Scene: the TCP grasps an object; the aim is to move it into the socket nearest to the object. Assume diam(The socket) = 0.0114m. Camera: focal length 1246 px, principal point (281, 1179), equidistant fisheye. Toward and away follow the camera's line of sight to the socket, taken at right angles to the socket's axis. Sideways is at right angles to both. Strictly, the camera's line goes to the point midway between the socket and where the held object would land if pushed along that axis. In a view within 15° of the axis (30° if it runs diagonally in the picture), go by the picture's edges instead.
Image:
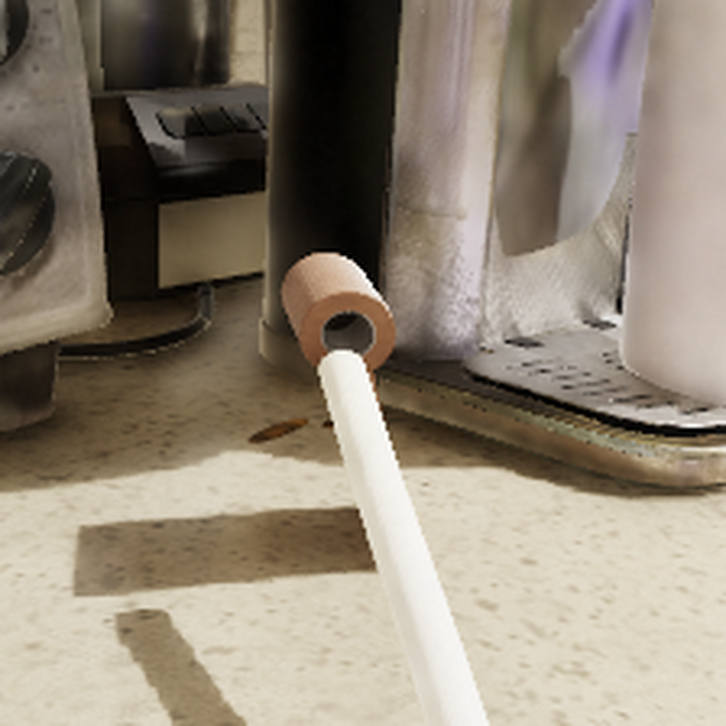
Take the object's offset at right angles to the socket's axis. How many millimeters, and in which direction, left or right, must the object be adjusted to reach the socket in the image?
4.7 mm, right
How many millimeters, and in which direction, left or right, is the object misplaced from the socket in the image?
4.7 mm, left
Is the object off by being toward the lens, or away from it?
Away from the lens, 2.5 mm.
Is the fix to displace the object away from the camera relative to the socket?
No
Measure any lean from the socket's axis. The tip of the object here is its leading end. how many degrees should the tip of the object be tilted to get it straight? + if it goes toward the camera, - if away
-15°
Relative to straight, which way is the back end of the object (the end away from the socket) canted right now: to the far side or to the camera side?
Far side
